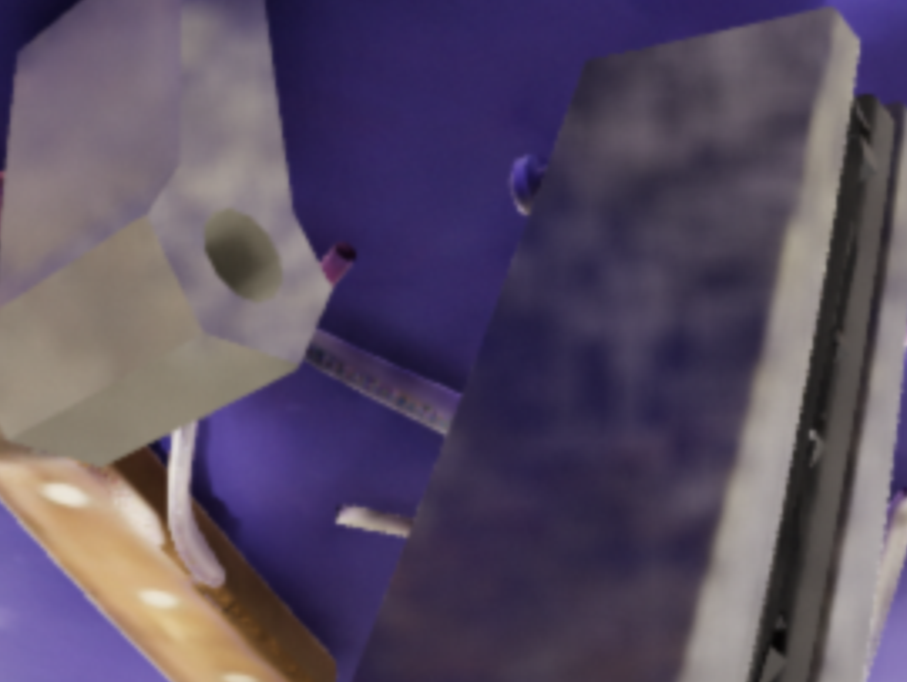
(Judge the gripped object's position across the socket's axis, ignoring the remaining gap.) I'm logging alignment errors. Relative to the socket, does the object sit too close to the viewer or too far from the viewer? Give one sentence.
It sits too close to the viewer.
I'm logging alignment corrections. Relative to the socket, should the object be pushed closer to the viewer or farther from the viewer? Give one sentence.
It should be pushed farther from the viewer.
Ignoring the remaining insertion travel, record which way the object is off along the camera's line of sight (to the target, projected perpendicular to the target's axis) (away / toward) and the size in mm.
Toward, 2 mm
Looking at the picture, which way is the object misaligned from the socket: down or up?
Down
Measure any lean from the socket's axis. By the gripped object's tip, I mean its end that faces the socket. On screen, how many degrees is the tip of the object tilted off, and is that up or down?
9.8°, up
